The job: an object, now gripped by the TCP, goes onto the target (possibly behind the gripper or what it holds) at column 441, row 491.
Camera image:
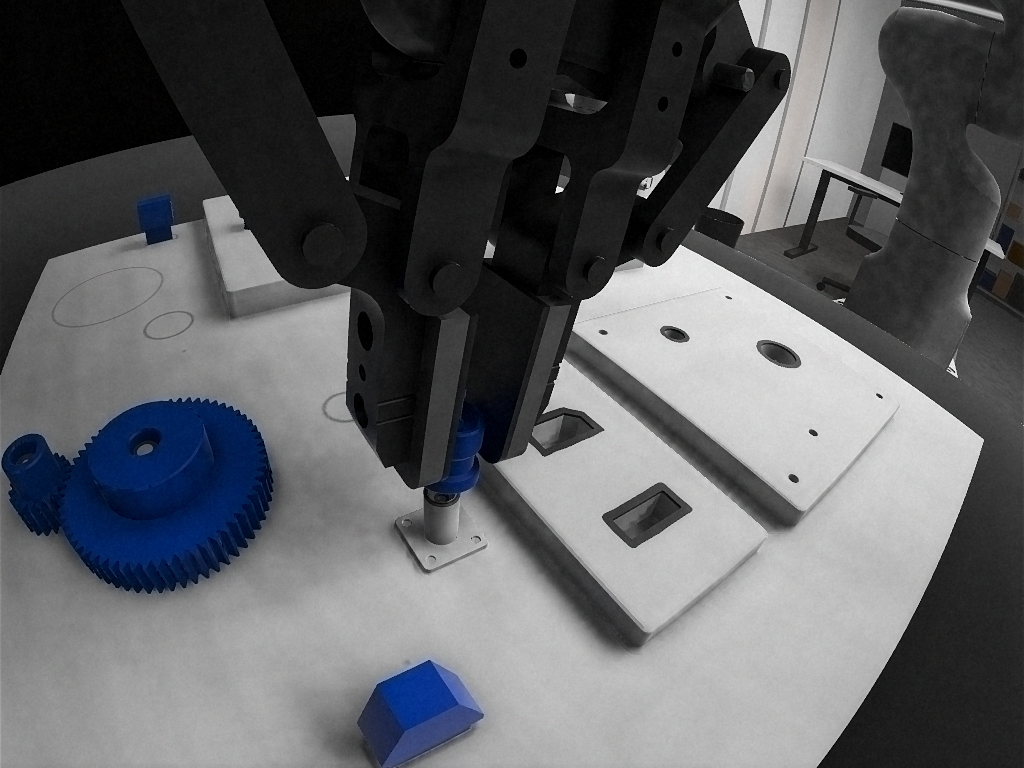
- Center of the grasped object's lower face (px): (445, 472)
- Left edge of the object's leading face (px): (411, 469)
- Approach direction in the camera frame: [-0.11, 0.80, 0.59]
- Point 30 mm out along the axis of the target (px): (445, 383)
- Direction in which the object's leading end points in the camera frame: [-0.18, 0.86, 0.49]
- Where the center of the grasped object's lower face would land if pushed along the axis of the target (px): (444, 491)
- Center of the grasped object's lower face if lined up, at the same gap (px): (442, 472)
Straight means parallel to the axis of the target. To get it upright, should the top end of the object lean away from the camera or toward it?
toward
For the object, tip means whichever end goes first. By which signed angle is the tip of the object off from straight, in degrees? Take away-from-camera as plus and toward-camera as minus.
-6°
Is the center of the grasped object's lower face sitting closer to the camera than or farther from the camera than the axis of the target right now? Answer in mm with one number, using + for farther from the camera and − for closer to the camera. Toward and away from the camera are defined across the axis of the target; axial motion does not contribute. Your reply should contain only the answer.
0.0
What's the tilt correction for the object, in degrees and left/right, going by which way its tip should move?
4° right
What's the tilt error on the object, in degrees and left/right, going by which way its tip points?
4° left
